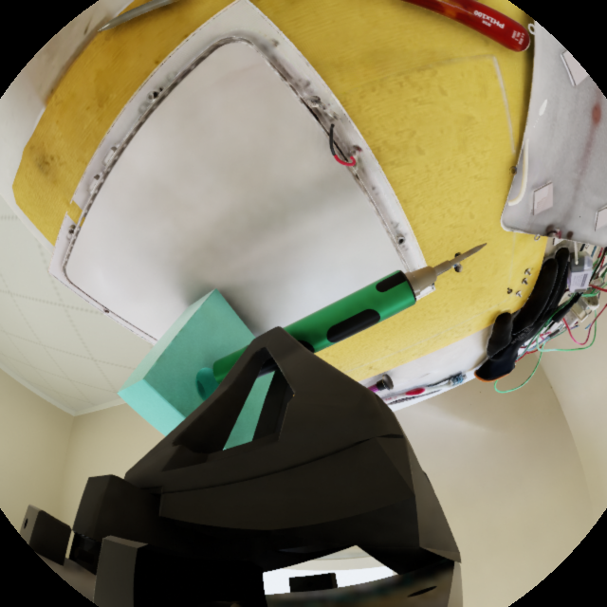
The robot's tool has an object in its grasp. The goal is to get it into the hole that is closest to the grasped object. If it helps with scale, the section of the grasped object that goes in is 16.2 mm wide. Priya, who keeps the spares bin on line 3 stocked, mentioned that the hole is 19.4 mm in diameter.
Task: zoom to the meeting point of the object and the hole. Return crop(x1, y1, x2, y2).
crop(170, 310, 350, 490)
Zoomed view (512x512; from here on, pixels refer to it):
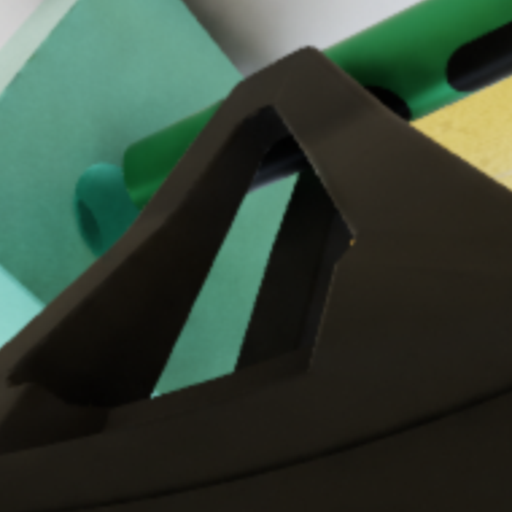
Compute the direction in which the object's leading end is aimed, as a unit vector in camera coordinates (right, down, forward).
[-0.87, 0.45, 0.22]
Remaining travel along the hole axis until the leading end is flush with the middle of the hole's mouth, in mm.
4.7 mm
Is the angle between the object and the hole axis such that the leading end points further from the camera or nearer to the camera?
Nearer
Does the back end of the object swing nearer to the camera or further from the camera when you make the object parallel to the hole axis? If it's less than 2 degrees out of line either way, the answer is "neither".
Nearer
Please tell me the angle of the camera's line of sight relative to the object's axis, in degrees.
54 degrees
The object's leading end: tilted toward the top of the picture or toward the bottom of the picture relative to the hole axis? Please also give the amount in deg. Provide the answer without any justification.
Down, 1 degree
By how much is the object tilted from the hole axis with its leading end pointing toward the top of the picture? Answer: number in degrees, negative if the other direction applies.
-1
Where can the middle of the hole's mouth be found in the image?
(116, 216)
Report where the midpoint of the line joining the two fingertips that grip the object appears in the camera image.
(311, 111)
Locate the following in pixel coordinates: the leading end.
(150, 184)
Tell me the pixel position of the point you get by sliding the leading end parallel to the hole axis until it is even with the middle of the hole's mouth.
(133, 191)
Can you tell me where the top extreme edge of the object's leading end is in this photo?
(132, 142)
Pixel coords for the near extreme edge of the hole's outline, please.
(78, 231)
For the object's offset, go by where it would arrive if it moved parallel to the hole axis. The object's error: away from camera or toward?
Away from the camera.
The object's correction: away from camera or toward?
Toward the camera.
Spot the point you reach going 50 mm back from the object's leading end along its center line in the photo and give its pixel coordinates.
(399, 70)
